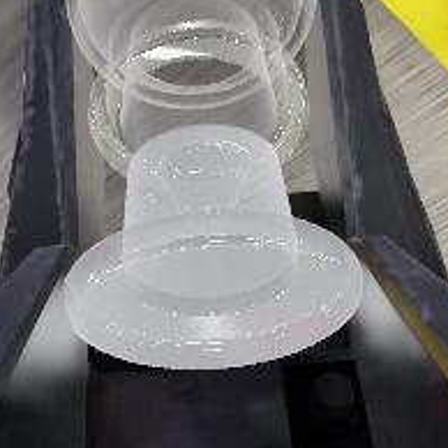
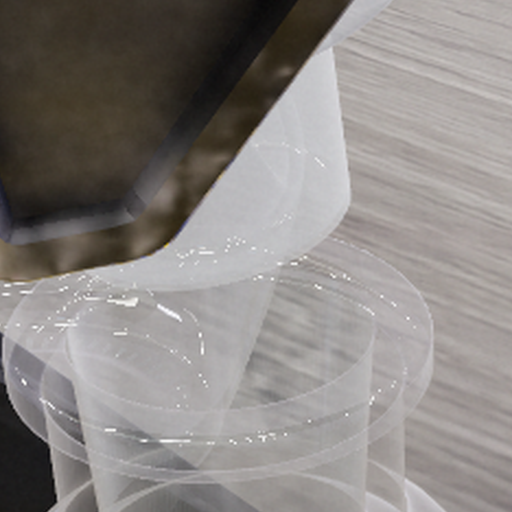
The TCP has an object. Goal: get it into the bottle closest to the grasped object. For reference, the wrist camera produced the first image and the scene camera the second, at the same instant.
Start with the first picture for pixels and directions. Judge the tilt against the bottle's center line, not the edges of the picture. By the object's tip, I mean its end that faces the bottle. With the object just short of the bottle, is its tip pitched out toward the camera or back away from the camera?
Out toward the camera

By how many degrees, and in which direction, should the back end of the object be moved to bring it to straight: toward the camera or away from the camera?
9°, toward the camera
